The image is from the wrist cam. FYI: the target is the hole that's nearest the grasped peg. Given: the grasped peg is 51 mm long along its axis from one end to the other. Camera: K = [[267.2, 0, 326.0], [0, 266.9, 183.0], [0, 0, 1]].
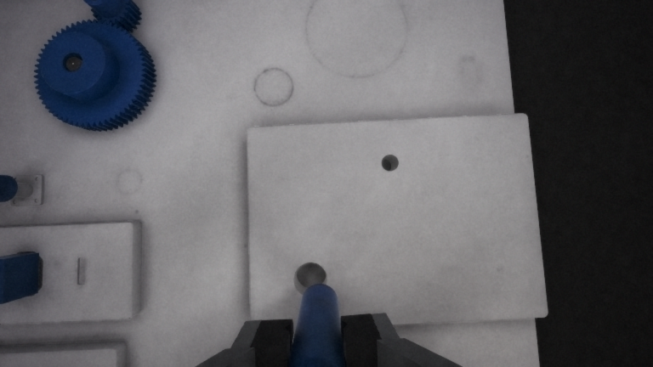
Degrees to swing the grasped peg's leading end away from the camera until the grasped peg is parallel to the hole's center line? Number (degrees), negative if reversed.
4
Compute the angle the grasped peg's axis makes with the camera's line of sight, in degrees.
23°
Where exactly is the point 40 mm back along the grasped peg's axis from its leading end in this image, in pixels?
(317, 361)
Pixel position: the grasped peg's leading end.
(319, 301)
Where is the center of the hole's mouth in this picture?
(310, 279)
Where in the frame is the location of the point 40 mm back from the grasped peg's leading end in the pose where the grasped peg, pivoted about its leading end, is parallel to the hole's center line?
(315, 351)
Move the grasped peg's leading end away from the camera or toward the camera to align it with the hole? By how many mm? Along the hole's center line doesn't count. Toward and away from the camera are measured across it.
Toward, 3.4 mm
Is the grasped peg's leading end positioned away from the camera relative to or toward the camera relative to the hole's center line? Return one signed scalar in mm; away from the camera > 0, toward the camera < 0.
3.4
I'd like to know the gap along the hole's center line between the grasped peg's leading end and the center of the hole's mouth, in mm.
18.8 mm
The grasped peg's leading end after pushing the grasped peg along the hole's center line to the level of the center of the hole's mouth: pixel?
(320, 288)
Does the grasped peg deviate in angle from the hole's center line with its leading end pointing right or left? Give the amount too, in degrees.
Left, 1°
